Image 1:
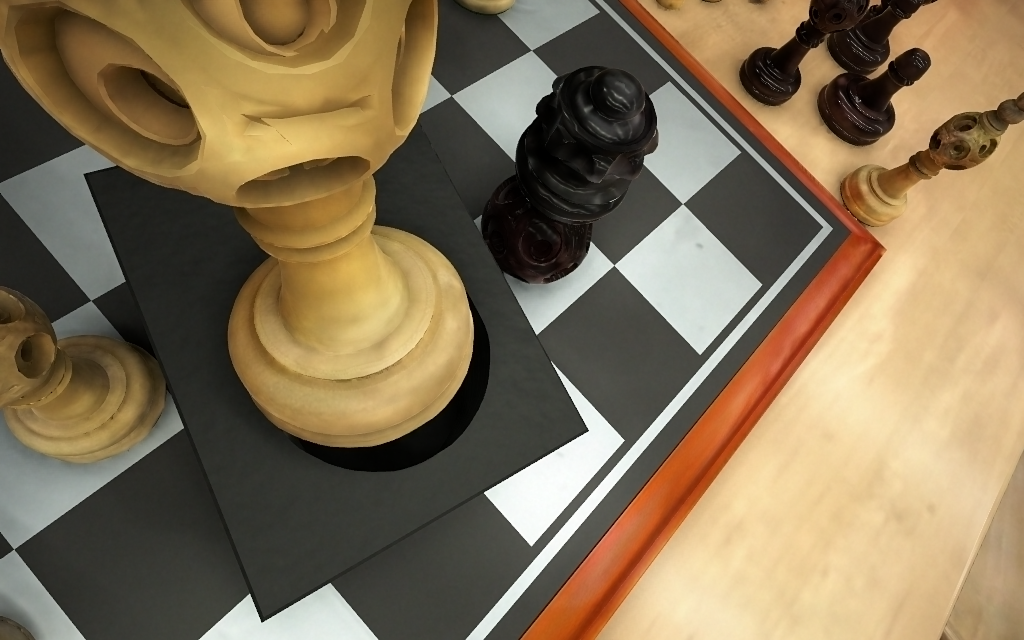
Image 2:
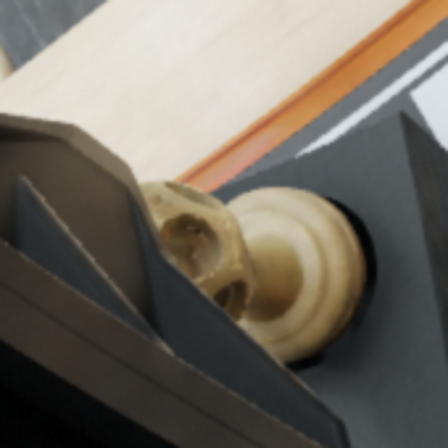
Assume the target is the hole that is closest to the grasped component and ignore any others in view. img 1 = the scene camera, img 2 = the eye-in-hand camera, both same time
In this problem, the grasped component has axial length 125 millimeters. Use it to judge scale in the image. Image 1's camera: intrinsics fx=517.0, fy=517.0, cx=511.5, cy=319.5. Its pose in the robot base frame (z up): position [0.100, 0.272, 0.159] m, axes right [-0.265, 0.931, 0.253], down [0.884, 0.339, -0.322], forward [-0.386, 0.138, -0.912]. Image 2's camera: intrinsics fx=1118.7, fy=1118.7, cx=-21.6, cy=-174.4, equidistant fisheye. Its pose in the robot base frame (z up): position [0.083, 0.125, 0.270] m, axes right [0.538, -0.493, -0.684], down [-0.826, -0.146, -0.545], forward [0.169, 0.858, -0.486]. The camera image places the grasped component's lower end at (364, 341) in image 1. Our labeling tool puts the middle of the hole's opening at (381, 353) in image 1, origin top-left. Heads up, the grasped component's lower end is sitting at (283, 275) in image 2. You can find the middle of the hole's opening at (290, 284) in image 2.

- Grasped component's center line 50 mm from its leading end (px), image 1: (258, 37)
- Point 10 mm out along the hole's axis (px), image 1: (382, 337)
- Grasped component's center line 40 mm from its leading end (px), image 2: (192, 273)
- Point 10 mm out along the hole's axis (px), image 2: (266, 271)
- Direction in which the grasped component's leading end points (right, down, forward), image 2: [0.63, 0.35, 0.70]
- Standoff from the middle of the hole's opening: 0.0076 m
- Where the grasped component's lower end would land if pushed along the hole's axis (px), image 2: (301, 285)
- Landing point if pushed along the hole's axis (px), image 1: (364, 353)
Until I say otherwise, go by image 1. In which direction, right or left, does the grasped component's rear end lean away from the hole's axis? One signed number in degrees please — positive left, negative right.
+10
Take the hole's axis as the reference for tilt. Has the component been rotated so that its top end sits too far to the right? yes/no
no
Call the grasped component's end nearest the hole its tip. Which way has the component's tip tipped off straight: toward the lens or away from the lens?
Toward the lens, by 14°.
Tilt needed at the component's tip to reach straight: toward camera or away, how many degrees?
Away, 14°
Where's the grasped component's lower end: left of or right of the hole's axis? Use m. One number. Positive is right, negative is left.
-0.0029
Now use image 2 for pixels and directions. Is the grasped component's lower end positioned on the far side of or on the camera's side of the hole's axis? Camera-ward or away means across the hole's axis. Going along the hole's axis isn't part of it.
Camera's side
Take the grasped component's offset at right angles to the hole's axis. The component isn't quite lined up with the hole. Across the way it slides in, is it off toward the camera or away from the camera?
toward
